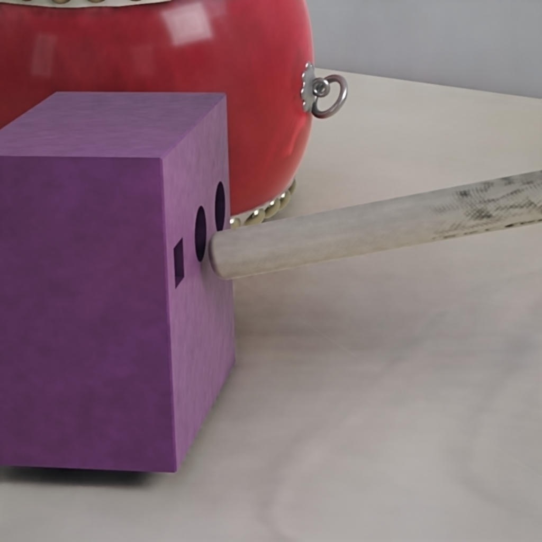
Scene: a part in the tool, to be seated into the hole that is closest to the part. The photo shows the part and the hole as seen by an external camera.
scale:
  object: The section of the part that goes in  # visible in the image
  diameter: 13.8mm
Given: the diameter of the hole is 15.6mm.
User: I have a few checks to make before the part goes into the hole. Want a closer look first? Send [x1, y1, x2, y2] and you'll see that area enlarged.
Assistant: [160, 130, 410, 380]
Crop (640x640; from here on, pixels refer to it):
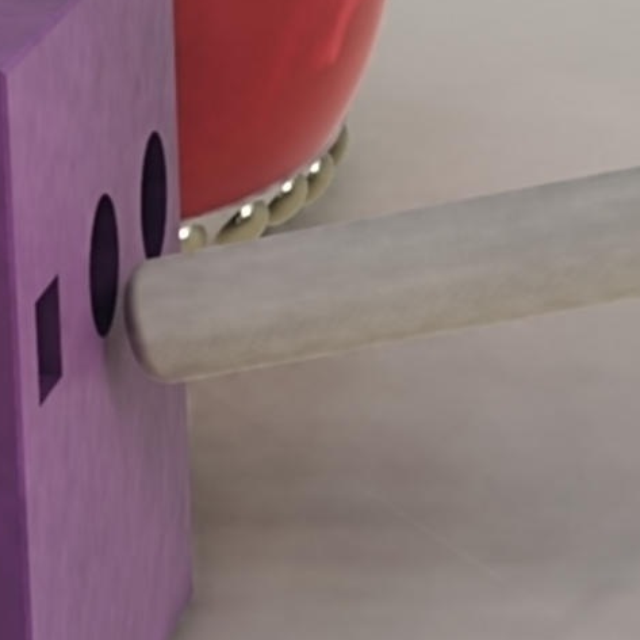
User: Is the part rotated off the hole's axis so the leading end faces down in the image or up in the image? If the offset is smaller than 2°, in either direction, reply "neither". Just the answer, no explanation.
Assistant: down
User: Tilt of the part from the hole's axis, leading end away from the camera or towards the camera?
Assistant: away
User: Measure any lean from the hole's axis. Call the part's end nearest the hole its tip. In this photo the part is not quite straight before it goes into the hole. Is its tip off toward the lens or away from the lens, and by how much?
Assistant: Away from the lens, 6°
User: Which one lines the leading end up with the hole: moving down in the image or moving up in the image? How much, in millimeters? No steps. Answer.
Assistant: 6.4 mm up
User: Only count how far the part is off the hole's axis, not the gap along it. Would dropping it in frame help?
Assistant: No
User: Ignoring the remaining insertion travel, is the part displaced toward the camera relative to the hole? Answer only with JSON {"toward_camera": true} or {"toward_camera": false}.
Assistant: {"toward_camera": false}
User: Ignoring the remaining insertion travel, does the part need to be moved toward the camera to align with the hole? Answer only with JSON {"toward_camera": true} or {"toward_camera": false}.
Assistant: {"toward_camera": true}
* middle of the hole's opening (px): (104, 265)
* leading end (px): (137, 325)
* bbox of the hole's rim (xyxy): [89, 193, 119, 337]
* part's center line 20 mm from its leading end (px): (311, 292)
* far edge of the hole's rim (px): (118, 266)
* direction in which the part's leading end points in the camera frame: [-0.95, 0.17, 0.27]
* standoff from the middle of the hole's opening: 3.1 mm
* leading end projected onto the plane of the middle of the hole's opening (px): (110, 324)
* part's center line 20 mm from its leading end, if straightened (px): (318, 329)
